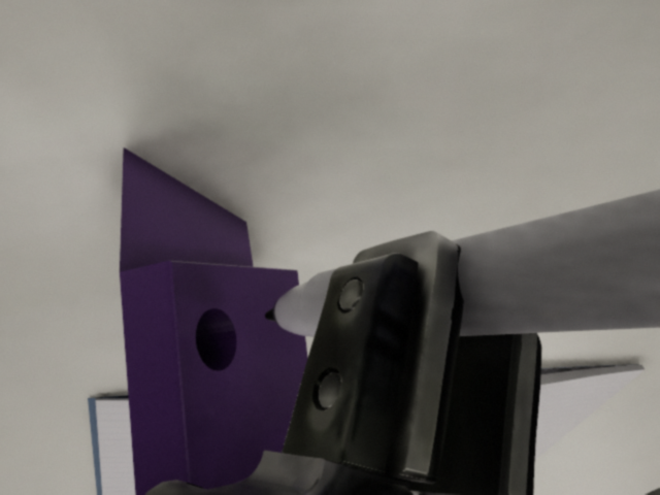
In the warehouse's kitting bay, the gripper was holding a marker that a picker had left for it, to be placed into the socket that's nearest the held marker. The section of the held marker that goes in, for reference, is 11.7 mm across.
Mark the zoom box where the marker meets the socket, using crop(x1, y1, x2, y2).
crop(150, 210, 360, 420)
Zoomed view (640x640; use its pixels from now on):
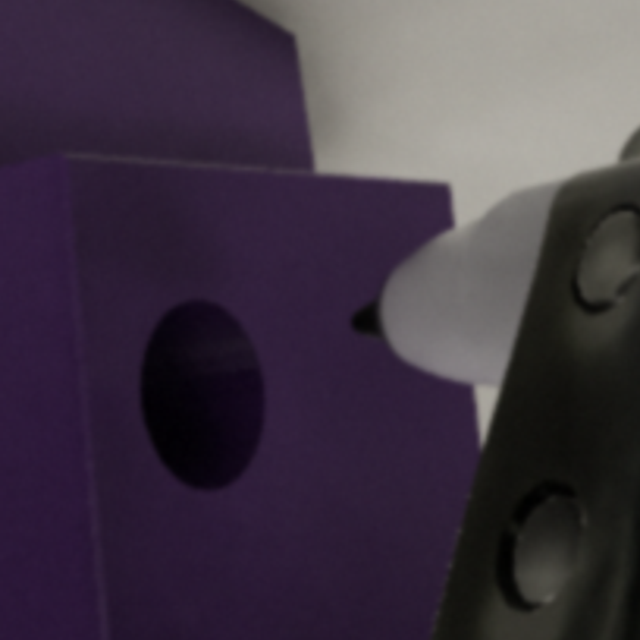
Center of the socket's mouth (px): [205, 394]
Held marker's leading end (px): [366, 320]
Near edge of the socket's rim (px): [141, 405]
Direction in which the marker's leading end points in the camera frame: [-0.58, 0.16, 0.80]
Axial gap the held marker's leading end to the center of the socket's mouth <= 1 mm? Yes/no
No
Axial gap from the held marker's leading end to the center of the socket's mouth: 13.2 mm
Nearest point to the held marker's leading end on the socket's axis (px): [328, 376]
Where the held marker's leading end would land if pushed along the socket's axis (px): [247, 339]
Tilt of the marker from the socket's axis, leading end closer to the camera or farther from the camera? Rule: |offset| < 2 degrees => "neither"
Farther
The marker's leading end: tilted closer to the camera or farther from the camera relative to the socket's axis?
Farther
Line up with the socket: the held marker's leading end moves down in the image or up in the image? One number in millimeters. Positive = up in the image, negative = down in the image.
-4.2
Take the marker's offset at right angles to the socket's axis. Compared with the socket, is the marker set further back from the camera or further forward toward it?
Further back
